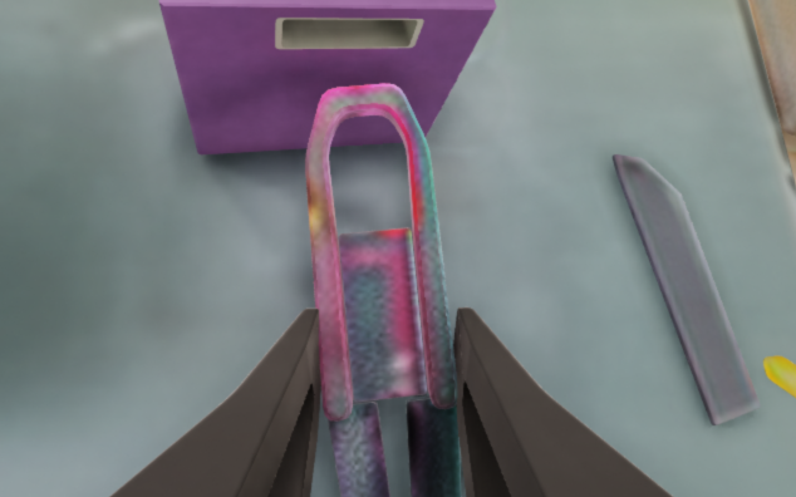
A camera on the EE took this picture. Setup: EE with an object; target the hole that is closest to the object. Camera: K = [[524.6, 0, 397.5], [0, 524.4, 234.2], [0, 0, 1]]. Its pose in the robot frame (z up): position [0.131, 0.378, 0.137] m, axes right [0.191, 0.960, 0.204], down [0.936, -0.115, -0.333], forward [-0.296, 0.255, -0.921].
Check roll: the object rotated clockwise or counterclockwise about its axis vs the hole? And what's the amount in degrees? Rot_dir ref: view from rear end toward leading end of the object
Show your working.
Across its leading end, its midline runs from (322, 92) to (399, 86)
Matched to the hole, that would run from (322, 89) to (398, 89)
So it's rolled about 13° counterclockwise
So: 13 degrees counterclockwise

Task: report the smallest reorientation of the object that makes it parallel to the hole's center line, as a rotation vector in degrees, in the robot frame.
[0, -17, 2]

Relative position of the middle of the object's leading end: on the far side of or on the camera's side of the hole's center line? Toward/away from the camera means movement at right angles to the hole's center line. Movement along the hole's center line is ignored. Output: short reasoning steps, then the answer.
Leading end at (361, 89), hole at (350, 34)
Gap along the axis ≈ 9.8 mm
Pushed straight in, it lands at (353, 50)
Its miss has a component of 17.2 px away from the camera
Scale that way ≈ 3.08 px/mm
Offset = 17.2 / 3.08 = 5.6 mm
So: far side

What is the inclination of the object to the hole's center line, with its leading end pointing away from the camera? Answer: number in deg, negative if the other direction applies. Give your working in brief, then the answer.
If it were straight, the object would be seen about 57° from end-on
It's seen about 73° from end-on
Its rear end leans 73 - 57 = 16° away from the camera, so its leading end points towards the camera
So: -16

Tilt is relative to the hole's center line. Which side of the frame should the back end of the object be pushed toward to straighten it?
Right

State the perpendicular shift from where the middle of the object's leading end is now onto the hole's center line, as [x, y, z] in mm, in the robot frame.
[0.0, -1.4, 5.4]
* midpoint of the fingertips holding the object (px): (388, 329)
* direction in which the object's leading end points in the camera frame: [-0.10, -0.99, 0.03]
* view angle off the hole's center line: 51 degrees
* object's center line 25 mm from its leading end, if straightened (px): (382, 197)
